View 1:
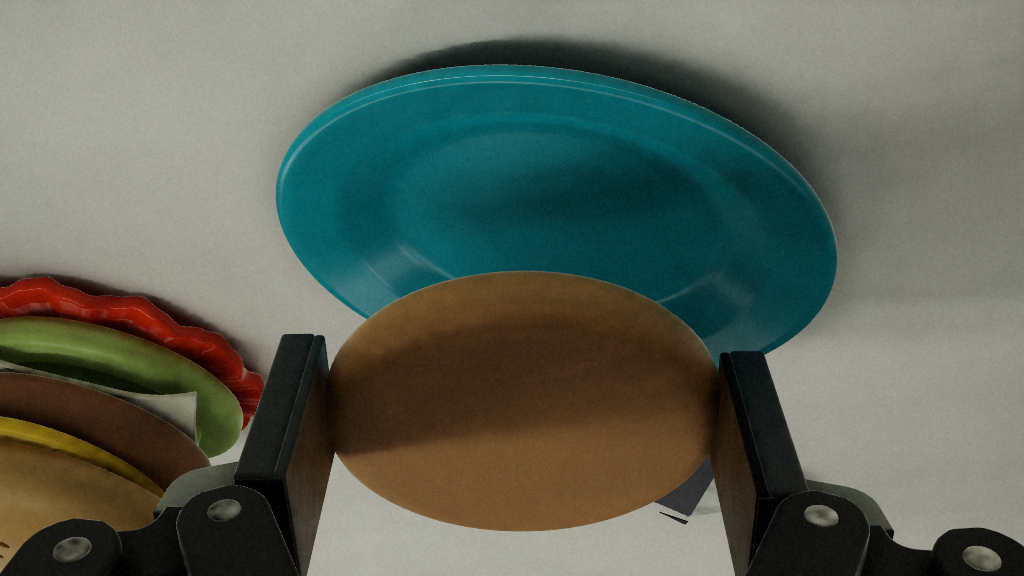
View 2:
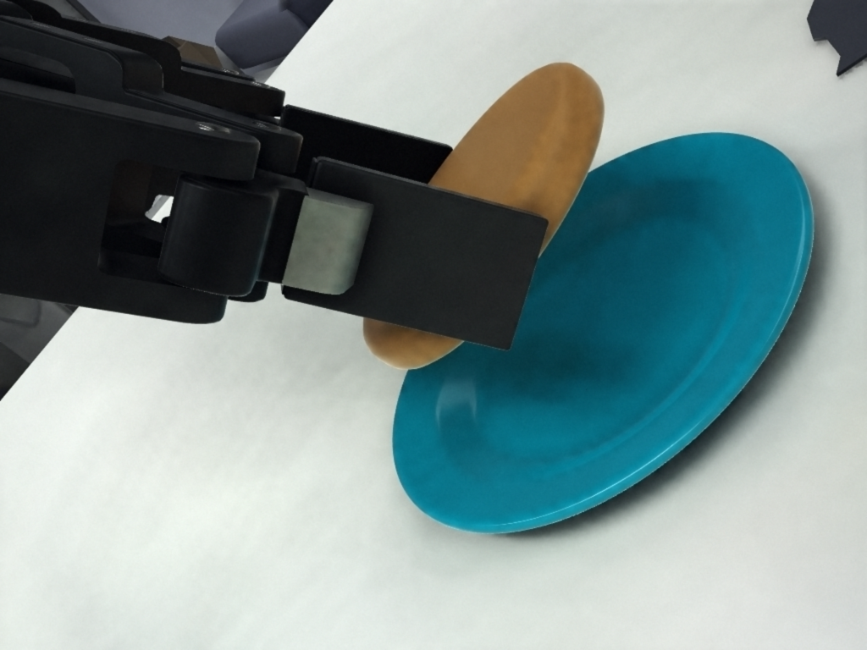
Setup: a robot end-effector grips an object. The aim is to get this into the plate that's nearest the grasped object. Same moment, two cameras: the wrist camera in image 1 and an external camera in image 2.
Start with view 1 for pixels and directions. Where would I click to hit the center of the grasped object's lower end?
x=522, y=390
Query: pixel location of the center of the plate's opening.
x=546, y=260
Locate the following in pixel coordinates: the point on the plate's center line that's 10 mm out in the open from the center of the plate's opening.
x=538, y=308
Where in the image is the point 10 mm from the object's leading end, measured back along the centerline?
x=523, y=440
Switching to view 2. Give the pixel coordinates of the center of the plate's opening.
x=577, y=314
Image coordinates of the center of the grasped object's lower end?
x=497, y=229
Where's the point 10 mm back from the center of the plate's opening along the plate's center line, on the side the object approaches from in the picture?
x=547, y=283
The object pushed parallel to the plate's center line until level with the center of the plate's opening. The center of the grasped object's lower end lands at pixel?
x=578, y=315
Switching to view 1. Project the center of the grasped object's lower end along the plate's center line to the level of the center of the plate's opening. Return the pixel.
x=544, y=260
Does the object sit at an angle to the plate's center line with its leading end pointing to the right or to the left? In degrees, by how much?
8 degrees left
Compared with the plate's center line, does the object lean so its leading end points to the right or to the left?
left
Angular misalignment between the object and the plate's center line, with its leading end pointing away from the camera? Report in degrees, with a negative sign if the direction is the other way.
12
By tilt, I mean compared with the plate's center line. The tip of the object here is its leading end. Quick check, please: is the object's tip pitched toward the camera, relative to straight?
No
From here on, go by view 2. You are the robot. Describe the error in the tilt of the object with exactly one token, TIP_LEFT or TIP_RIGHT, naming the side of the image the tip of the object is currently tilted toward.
TIP_RIGHT
